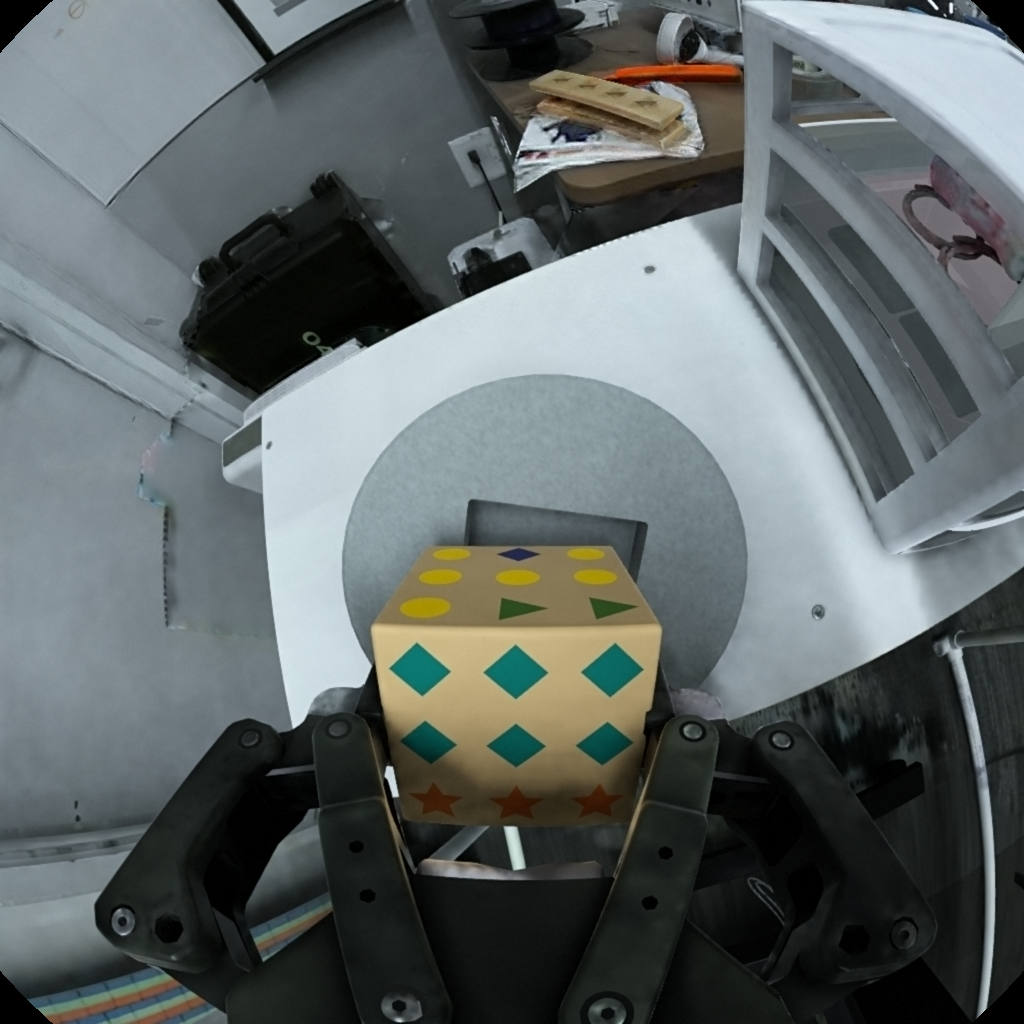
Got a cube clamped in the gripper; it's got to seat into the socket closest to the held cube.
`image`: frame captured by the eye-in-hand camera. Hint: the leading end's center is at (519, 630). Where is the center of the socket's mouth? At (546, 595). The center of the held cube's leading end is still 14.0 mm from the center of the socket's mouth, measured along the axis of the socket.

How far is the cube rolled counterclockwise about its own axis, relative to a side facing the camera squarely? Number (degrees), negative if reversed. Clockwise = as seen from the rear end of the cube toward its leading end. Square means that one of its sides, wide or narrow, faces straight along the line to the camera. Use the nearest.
1
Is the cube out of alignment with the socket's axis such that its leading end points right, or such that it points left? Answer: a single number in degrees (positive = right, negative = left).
-1
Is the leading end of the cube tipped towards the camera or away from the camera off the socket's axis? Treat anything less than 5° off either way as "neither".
neither
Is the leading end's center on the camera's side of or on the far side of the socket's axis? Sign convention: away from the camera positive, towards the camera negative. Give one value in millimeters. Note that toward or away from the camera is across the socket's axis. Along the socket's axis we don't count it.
6
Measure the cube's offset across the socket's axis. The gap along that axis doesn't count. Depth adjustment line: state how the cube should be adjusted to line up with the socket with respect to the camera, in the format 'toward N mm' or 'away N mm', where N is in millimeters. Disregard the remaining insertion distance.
toward 6 mm
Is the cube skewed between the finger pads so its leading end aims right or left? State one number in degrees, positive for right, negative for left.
0
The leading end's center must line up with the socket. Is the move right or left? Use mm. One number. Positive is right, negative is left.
9
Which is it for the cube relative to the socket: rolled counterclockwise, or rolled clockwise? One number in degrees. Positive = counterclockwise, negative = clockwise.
8
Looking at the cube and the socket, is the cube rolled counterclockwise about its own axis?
yes
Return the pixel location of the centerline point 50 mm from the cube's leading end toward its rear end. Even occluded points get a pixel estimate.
(516, 724)
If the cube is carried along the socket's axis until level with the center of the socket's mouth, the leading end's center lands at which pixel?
(520, 612)
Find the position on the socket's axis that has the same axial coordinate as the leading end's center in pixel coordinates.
(547, 612)
